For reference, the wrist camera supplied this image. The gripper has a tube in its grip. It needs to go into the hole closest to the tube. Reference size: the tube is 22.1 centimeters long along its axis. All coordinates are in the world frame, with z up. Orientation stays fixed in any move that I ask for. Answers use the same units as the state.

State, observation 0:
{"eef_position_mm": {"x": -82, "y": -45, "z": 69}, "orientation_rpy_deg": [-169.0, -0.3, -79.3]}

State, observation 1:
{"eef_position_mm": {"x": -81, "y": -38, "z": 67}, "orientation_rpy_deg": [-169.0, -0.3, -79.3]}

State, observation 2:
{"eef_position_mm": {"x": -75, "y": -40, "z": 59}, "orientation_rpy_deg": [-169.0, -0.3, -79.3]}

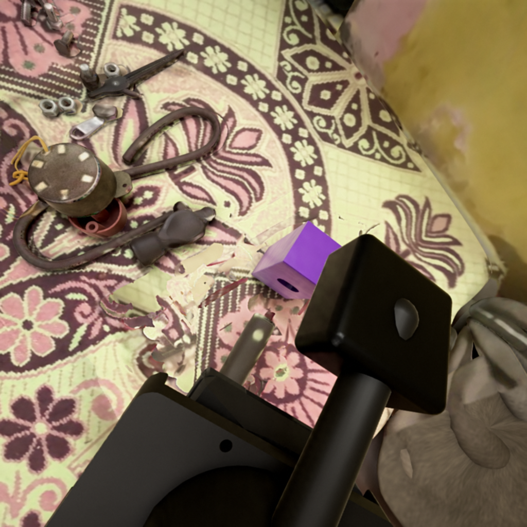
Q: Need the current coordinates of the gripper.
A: {"x": -75, "y": -40, "z": 59}
